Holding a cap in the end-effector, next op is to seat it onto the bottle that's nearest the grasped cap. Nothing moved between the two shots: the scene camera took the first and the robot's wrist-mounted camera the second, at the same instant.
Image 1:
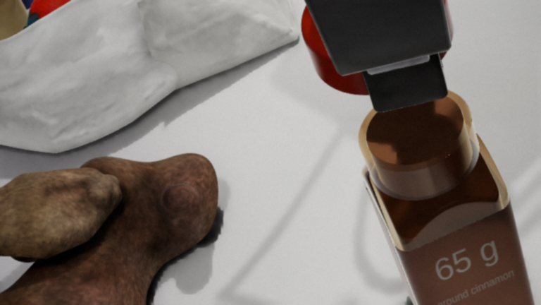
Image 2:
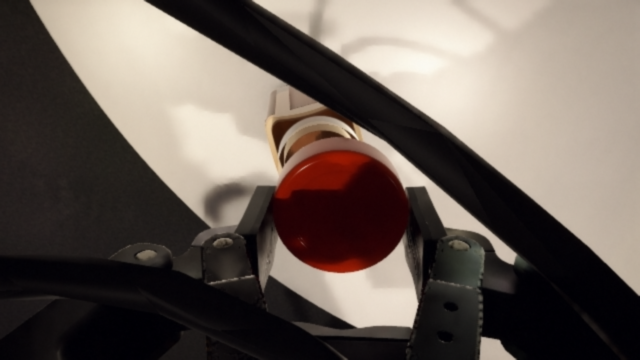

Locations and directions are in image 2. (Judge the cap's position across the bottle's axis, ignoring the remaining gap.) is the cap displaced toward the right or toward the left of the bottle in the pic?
toward the right
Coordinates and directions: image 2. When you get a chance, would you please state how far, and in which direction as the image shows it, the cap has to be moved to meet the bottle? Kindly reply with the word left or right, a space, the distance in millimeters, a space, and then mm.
left 3.4 mm
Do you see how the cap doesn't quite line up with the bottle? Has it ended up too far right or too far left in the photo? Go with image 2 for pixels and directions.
It's ended up too far right.
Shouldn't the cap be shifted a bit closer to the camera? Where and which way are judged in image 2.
No
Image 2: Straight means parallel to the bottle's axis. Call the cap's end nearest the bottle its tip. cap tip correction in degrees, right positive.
-5
